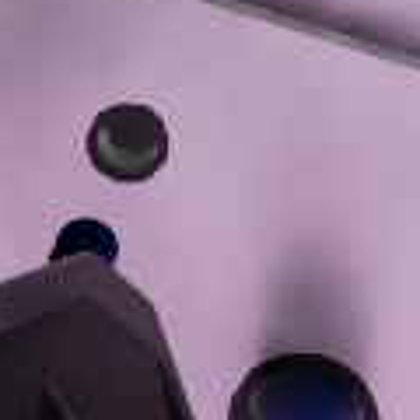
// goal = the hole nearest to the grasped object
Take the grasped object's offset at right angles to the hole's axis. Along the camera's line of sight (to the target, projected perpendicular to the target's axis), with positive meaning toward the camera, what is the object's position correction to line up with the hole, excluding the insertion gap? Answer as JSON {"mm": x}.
{"mm": 4.9}
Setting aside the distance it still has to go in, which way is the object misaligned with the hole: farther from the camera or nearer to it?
Farther
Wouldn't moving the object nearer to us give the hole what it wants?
Yes
